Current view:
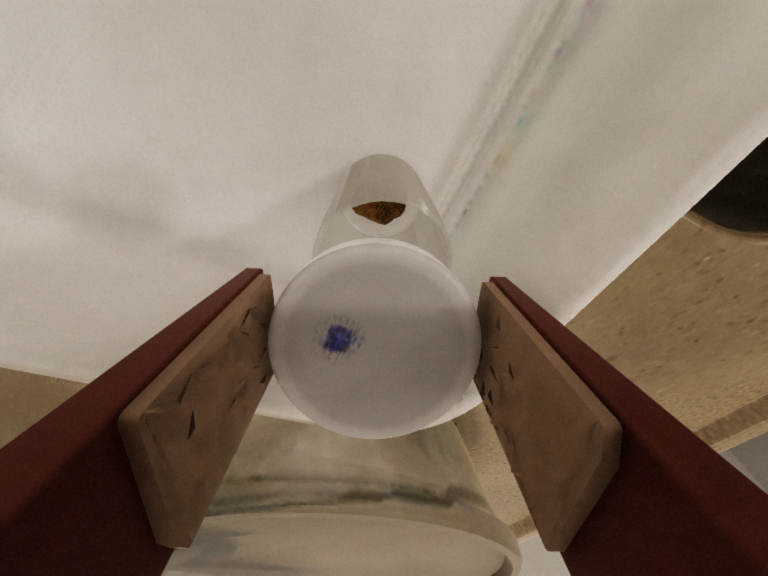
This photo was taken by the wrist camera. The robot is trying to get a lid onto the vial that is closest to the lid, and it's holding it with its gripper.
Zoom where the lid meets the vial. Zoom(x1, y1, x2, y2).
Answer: zoom(180, 120, 550, 490)
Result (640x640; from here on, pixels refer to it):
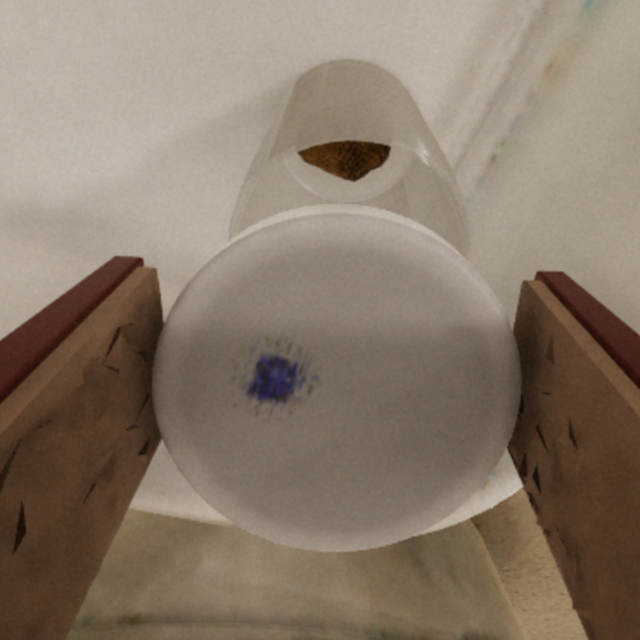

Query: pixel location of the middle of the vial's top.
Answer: [351, 253]

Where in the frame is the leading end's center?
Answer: [338, 369]

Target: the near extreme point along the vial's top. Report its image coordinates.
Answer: [350, 132]

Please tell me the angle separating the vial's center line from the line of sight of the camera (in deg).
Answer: 32°

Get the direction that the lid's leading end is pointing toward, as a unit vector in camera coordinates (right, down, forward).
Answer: [-0.03, -0.27, 0.96]

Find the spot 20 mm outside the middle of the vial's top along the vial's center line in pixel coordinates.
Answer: [353, 335]

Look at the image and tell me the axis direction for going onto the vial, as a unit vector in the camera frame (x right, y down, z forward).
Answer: [-0.02, -0.59, 0.80]

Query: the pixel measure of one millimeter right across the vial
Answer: 6.2

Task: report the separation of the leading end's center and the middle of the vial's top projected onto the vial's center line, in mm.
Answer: 22 mm

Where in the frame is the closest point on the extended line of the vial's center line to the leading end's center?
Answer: [353, 347]

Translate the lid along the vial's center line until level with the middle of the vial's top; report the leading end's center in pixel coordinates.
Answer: [339, 273]

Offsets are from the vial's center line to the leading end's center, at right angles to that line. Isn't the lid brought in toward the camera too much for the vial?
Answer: No

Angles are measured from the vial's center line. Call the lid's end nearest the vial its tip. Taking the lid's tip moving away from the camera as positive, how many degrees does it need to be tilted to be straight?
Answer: -21°

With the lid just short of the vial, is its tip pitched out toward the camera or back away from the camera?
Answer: Back away from the camera
